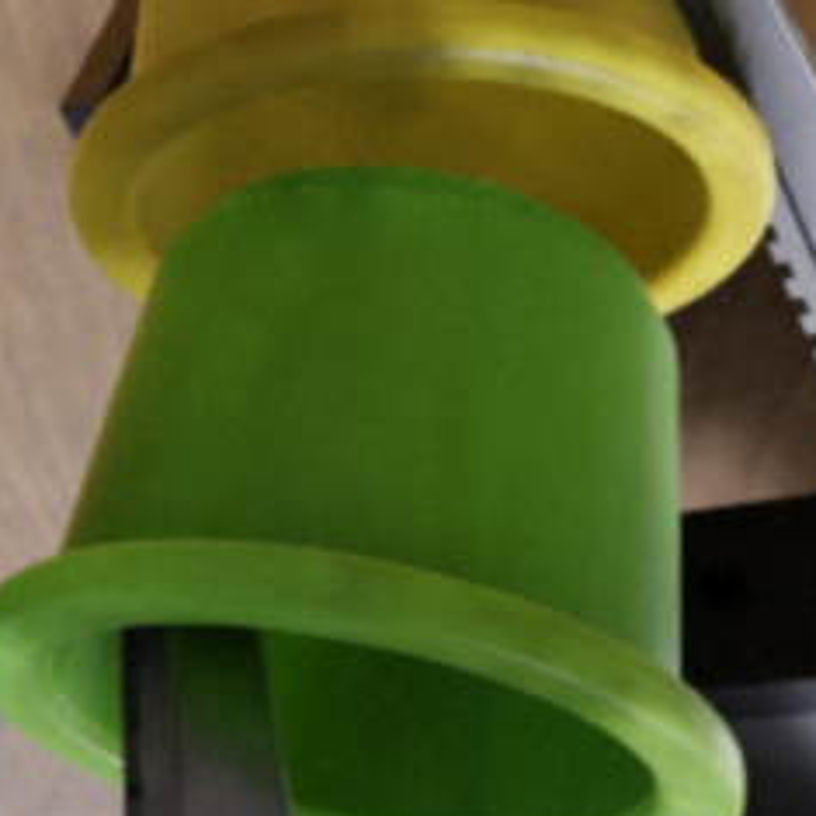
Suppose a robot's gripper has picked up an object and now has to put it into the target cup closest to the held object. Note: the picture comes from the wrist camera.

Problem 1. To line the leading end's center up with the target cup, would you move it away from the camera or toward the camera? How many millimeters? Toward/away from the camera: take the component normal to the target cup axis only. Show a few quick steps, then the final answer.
Leading end at x=414, y=300, target cup at x=415, y=229
Gap along the axis ≈ 6.1 mm
Pushed straight in, it lands at x=410, y=229
Its miss has a component of 0.9 px toward the camera
Scale that way ≈ 5.74 px/mm
Offset = 0.9 / 5.74 = 0.2 mm
Answer: 0.2 mm away
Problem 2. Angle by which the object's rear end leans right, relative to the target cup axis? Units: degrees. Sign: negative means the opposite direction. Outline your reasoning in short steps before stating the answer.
Leading end at x=414, y=300
30 mm back along its center line: x=350, y=690
If it were straight, that would be at x=432, y=710
The difference has a component of 80.1 px left
At about 15.0 px/mm, that's 80.1 / 15.0 = 5.3 mm
Its rear end leans asin(5.3 / 30) = 10° that way, so its leading end points right
Answer: -10
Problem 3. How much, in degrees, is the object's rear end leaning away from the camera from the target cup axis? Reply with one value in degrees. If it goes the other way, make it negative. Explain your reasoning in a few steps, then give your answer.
If it were straight, the object would be seen about 66° from end-on
It's seen about 60° from end-on
Its rear end leans 66 - 60 = 6° toward the camera, so its leading end points away from the camera
Answer: -6
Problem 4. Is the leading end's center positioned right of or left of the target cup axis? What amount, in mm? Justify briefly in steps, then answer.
Leading end at x=414, y=300, target cup at x=415, y=229
Gap along the axis ≈ 6.1 mm
Pushed straight in, it lands at x=410, y=229
Its miss has a component of 4.4 px left
Scale that way ≈ 12.79 px/mm
Offset = 4.4 / 12.79 = 0.3 mm
Answer: 0.3 mm left
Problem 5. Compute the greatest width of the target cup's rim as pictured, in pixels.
578
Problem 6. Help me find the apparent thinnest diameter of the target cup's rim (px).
262
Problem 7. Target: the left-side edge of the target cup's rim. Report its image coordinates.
x=129, y=240
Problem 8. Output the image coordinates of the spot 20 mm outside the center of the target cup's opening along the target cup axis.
x=427, y=478
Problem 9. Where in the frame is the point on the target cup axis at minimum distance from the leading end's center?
x=418, y=301
